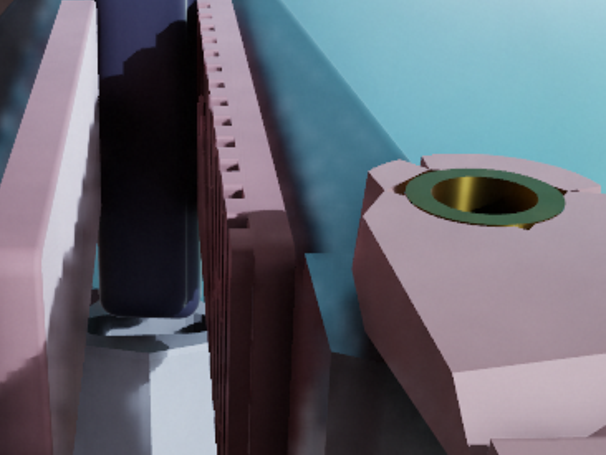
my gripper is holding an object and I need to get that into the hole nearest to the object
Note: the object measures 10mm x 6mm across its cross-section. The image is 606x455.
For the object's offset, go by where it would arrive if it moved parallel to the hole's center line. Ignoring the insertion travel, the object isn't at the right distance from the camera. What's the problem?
It's too close to the camera.

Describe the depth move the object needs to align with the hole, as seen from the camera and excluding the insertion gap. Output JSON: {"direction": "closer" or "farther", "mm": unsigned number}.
{"direction": "farther", "mm": 2}

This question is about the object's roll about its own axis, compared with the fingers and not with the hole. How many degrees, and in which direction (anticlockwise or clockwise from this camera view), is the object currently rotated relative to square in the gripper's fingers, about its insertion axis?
7.1°, clockwise

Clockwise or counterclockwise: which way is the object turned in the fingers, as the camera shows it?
clockwise

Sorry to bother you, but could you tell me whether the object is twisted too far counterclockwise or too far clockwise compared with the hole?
Clockwise

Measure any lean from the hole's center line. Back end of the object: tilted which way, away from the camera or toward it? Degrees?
Toward the camera, 4.6°

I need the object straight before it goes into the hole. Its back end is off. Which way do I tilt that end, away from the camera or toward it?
Away from the camera.

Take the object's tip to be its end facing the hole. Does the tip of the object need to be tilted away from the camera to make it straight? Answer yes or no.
no
